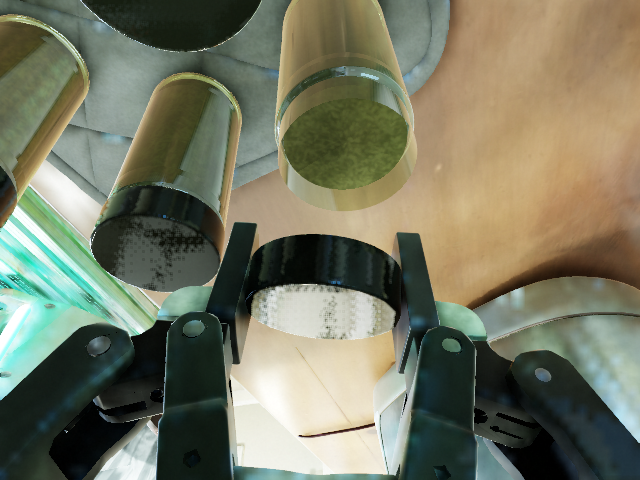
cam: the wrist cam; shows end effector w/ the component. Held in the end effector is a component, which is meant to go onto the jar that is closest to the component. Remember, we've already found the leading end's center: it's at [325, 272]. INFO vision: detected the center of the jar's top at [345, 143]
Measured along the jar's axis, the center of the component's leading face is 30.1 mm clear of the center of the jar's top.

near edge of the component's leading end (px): [317, 233]
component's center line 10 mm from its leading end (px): [322, 303]
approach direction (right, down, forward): [-0.03, -0.74, 0.67]
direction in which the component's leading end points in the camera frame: [0.10, -0.86, 0.50]
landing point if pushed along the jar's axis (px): [322, 202]

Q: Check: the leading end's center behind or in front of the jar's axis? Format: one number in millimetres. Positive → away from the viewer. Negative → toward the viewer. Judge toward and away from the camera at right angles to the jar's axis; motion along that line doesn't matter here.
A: 23.4

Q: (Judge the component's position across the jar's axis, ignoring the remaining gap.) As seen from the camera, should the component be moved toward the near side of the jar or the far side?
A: near

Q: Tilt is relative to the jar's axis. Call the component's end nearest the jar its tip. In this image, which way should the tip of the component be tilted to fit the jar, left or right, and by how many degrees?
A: Left, 8.1 degrees

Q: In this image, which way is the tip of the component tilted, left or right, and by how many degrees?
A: Right, 8.1 degrees

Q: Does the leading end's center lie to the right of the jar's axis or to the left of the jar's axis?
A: left

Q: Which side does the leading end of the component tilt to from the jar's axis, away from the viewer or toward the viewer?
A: toward

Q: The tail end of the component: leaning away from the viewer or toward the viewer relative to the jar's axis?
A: away
